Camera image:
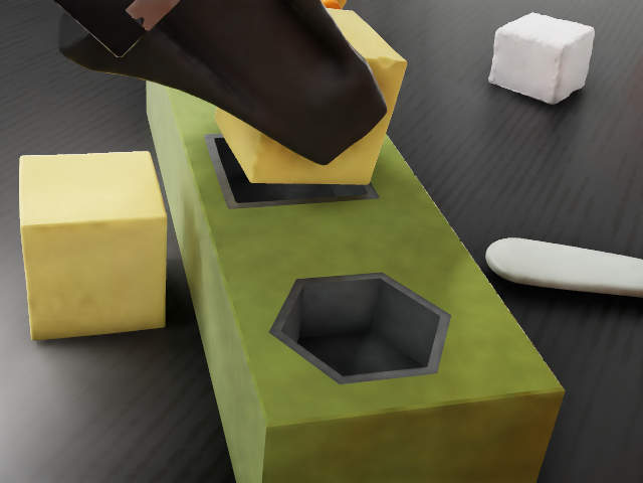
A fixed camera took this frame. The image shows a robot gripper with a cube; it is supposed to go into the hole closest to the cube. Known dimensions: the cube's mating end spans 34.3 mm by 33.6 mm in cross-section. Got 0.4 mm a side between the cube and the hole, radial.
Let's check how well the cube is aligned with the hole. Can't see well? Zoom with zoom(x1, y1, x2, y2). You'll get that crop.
zoom(170, 0, 450, 280)
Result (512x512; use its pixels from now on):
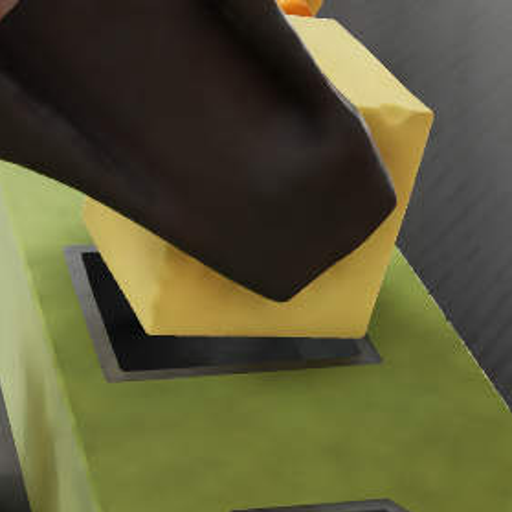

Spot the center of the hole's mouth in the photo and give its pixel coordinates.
(215, 303)

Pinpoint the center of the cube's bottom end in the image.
(218, 278)

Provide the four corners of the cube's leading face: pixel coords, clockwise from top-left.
(76, 216), (281, 229), (367, 342), (145, 336)

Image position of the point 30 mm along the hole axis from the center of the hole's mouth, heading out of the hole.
(231, 107)

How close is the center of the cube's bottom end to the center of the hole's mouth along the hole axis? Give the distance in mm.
4.1 mm

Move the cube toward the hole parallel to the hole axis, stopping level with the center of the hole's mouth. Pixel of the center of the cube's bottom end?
(216, 303)

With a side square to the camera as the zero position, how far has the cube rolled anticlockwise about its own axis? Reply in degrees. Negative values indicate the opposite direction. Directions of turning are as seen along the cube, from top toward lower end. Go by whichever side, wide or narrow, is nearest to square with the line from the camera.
26

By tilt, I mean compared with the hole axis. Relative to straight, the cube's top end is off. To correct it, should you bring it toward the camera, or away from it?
toward

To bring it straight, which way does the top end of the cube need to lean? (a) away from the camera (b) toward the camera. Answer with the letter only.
b

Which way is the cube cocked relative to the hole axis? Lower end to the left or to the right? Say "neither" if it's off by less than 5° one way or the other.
left

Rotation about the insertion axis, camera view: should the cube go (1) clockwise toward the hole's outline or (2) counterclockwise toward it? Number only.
1

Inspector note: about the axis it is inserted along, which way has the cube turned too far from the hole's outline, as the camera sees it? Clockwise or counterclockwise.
counterclockwise

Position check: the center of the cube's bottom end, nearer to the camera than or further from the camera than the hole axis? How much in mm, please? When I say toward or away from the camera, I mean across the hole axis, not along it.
0.1 mm nearer
